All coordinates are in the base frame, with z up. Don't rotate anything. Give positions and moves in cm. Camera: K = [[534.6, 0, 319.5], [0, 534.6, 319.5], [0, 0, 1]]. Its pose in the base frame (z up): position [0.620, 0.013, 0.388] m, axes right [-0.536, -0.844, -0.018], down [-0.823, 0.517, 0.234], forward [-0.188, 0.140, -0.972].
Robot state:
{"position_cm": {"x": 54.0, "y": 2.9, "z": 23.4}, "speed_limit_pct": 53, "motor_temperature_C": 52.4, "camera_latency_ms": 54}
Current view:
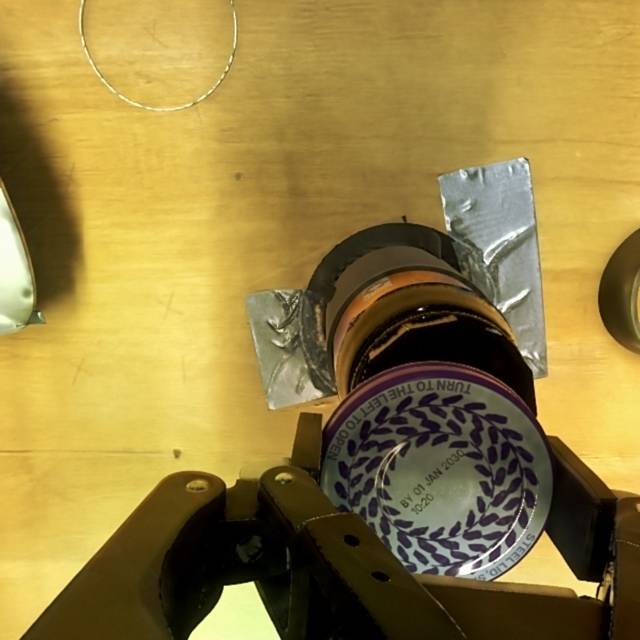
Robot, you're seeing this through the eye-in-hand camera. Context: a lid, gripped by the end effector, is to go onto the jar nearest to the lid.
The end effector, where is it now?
{"x": 54.0, "y": 2.9, "z": 23.4}

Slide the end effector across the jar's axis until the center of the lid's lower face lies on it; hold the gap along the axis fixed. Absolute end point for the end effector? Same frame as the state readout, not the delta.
{"x": 54.3, "y": 1.6, "z": 23.4}

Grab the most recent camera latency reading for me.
54 ms
